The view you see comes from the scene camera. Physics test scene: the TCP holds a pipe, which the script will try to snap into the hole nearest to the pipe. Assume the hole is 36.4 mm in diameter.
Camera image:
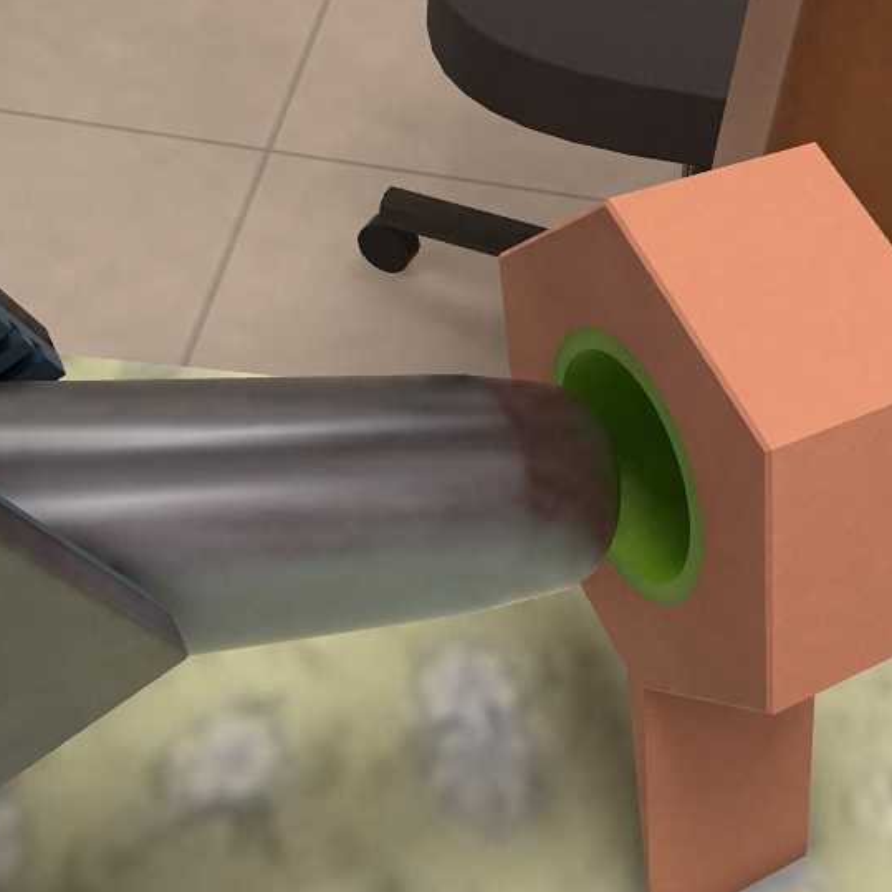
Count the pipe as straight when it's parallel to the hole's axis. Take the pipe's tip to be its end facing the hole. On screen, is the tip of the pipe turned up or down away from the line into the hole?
down
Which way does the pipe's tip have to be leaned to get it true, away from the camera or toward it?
Toward
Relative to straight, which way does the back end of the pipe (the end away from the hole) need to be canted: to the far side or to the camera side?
Far side
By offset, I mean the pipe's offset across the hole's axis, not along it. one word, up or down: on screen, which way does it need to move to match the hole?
down
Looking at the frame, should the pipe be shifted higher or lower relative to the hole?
Lower
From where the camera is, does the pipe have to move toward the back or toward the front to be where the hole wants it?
back
